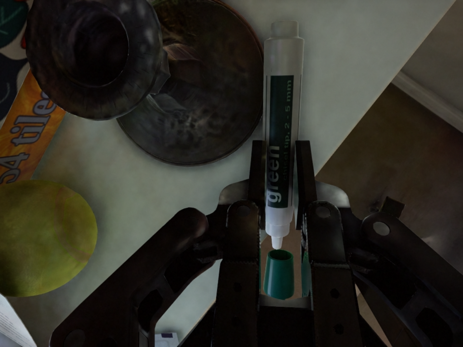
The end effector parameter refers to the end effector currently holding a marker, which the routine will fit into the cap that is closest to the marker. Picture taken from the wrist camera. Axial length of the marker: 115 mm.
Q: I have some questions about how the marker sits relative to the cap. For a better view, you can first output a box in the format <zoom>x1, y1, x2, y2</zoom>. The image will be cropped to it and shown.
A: <zoom>240, 170, 340, 270</zoom>
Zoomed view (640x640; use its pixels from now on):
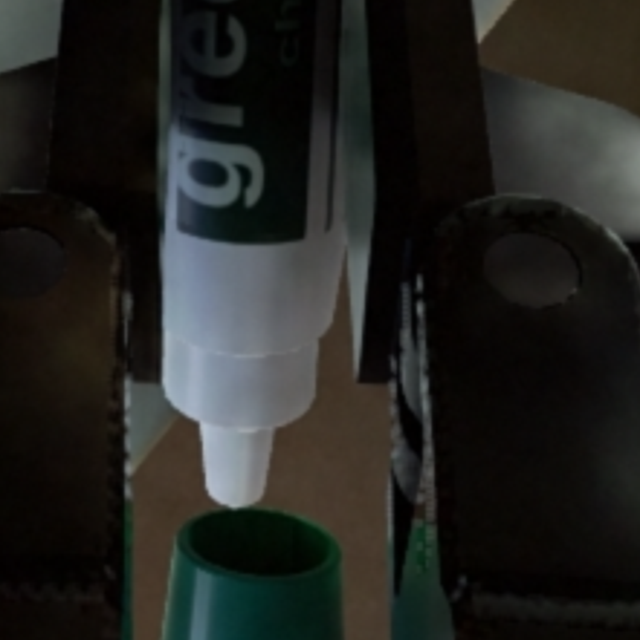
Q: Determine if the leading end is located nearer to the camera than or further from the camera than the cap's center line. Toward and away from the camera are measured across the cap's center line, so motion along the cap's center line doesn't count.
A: nearer
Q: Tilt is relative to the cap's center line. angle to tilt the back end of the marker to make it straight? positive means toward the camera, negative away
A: -11°
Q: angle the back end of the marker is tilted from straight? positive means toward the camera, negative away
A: +11°
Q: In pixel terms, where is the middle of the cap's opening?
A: (258, 541)
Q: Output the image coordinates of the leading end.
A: (234, 508)
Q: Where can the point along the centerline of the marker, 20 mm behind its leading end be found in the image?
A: (241, 311)
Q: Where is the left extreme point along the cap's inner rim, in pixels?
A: (186, 534)
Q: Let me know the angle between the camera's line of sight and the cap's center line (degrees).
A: 64
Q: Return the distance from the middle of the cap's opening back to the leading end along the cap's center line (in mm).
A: 5.5
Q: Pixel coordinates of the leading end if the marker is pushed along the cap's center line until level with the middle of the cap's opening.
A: (231, 565)
